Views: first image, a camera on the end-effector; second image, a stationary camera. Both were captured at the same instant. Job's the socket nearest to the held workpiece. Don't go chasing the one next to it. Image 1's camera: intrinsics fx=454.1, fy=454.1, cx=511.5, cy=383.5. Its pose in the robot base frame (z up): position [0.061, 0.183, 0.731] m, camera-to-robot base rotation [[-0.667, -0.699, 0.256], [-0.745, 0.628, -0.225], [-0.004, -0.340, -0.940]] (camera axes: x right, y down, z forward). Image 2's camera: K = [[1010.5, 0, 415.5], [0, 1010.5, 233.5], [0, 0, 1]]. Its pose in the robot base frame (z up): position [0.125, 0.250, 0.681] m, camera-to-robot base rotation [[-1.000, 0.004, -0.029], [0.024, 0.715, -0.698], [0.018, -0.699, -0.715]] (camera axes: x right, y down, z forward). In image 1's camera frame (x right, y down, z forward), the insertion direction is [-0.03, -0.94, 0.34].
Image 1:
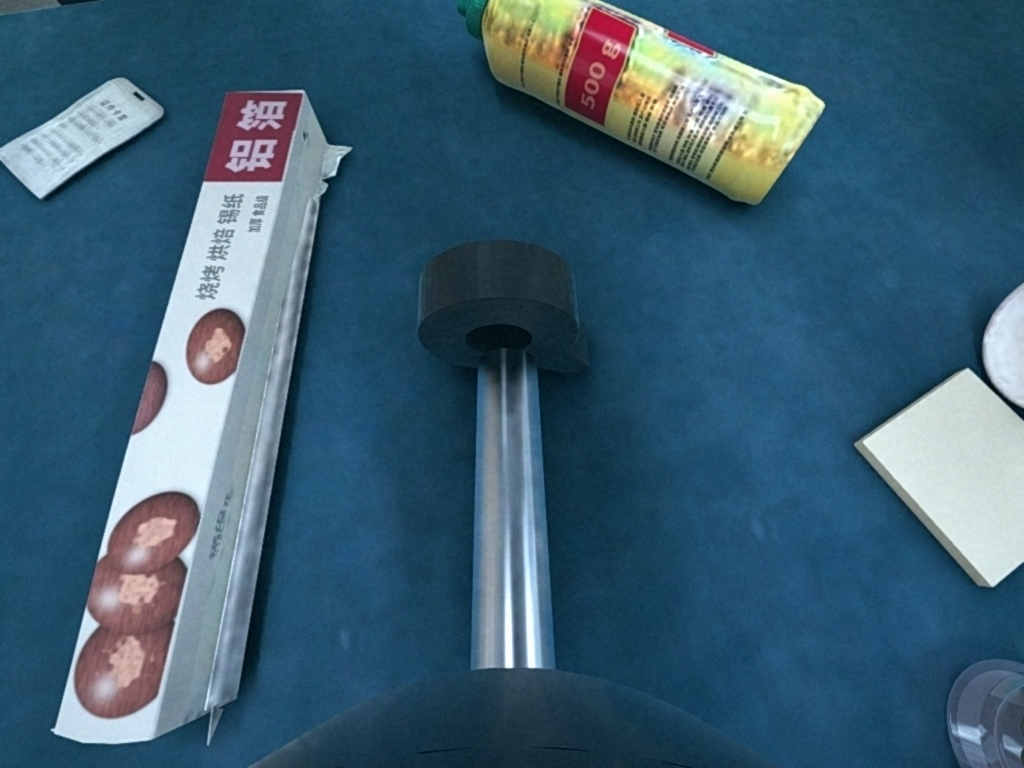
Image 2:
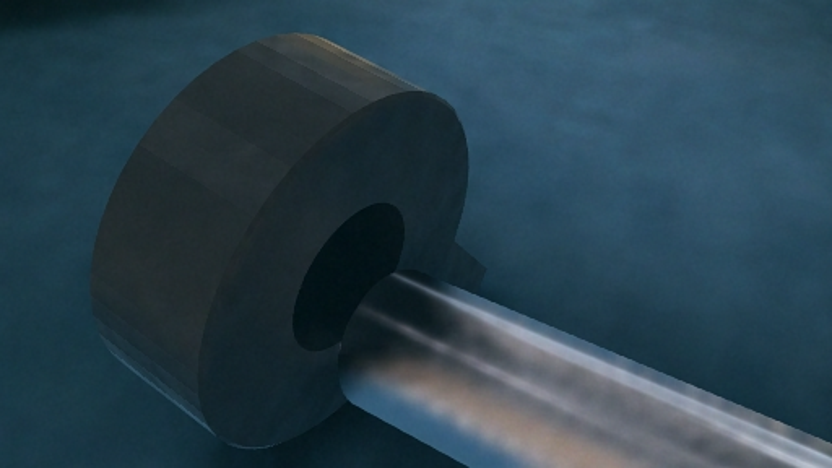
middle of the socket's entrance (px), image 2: [351, 278]
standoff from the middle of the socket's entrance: 6 mm
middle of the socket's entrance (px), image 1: [498, 339]
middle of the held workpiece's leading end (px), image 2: [388, 338]
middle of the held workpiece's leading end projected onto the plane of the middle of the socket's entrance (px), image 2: [365, 323]
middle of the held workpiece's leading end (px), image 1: [507, 365]

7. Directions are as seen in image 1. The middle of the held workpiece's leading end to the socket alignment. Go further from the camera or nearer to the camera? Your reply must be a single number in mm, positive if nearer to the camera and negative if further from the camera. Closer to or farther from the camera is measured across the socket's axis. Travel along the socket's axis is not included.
16

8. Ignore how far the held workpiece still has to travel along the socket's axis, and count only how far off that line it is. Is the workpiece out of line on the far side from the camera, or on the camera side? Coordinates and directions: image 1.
On the far side from the camera, 16 mm.

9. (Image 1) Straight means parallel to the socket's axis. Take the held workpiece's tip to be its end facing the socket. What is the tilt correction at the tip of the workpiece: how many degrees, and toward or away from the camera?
12.8° toward the camera

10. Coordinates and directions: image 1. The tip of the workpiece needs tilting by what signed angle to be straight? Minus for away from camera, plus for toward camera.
+12.8°
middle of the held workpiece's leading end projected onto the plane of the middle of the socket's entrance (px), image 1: [507, 354]
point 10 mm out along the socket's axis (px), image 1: [499, 360]
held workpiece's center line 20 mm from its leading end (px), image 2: [471, 378]
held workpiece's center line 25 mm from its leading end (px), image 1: [508, 410]

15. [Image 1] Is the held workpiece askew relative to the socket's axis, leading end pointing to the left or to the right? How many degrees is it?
0.7° right
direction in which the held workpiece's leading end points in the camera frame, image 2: [-0.76, -0.30, 0.58]
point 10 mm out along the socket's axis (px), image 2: [394, 305]
